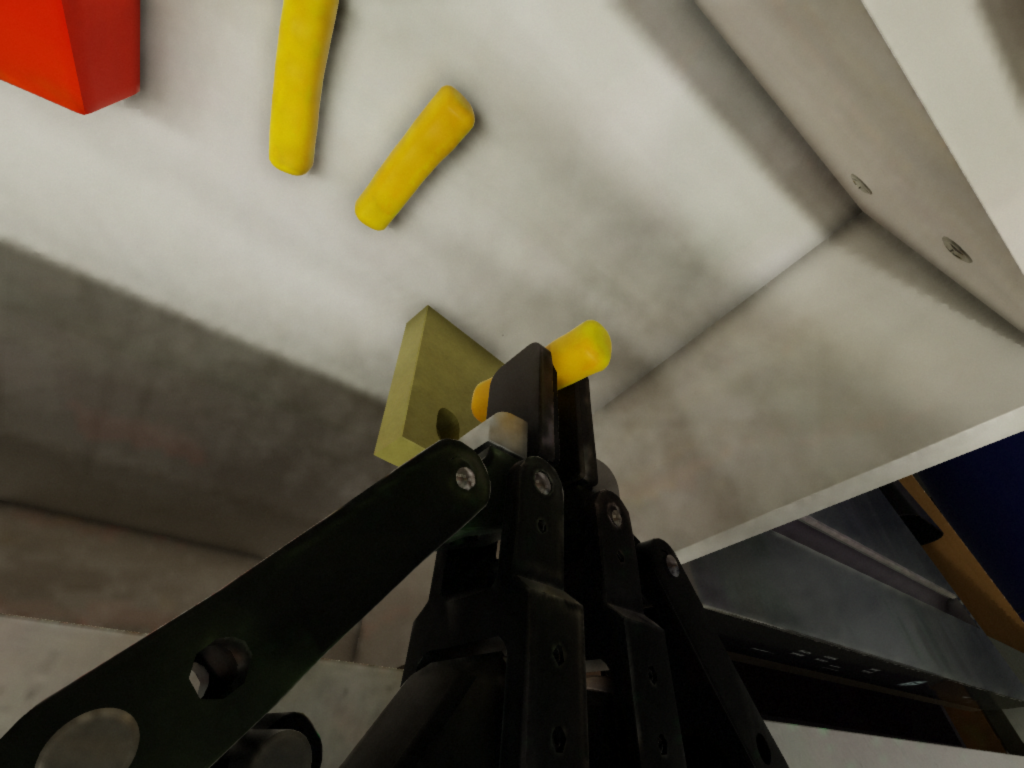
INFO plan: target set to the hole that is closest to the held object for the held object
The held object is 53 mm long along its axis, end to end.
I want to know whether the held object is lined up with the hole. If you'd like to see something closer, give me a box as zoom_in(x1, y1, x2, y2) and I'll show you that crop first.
zoom_in(380, 270, 670, 560)
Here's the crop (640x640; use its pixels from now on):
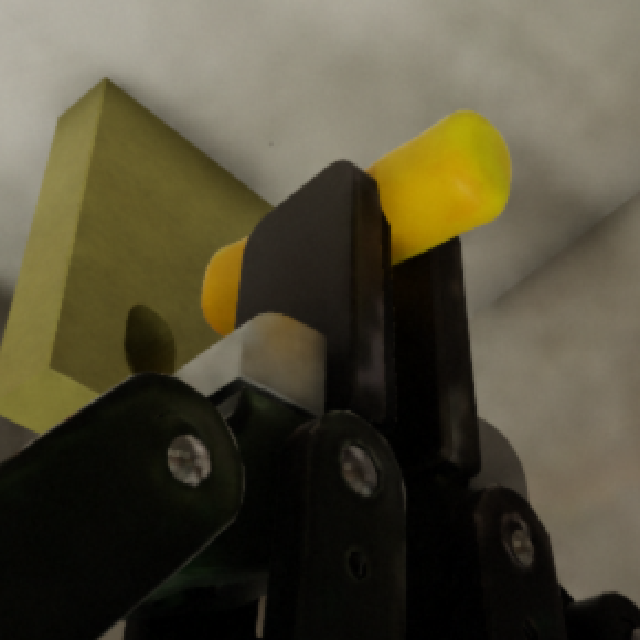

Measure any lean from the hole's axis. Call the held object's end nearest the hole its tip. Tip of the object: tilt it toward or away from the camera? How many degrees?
Toward, 13°

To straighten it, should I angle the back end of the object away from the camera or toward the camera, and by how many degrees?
Away from the camera, 13 degrees

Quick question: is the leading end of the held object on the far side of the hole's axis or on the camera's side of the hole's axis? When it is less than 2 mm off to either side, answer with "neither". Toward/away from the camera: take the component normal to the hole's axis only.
Camera's side

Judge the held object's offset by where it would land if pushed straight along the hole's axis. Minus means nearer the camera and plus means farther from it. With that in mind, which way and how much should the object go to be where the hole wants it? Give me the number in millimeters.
+9 mm

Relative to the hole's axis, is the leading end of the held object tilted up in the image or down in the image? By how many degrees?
3° up

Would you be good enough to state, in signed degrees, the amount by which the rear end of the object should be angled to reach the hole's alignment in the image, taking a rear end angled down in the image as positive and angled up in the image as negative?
-3°

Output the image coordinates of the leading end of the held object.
(219, 300)

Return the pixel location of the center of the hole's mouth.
(150, 348)

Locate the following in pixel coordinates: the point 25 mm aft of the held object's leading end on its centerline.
(329, 242)

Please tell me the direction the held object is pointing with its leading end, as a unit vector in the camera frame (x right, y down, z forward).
[-0.65, 0.35, 0.67]

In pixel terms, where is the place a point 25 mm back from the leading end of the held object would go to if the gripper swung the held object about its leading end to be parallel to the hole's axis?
(343, 221)

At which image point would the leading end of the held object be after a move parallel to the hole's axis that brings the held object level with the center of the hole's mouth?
(117, 364)

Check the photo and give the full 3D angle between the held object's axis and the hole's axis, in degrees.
14
